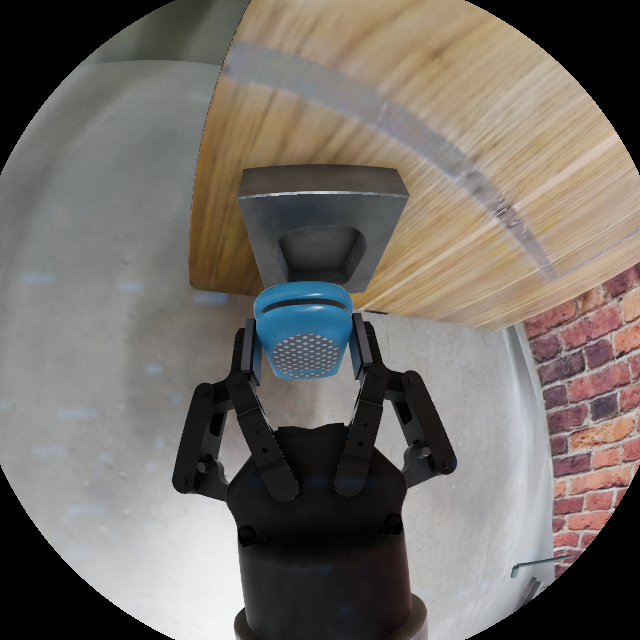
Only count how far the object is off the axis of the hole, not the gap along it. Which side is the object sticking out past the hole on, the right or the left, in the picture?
left
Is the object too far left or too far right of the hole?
left
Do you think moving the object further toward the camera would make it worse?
No
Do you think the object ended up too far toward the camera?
No
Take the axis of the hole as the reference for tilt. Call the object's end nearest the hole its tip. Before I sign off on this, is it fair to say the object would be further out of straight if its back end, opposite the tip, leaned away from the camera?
No
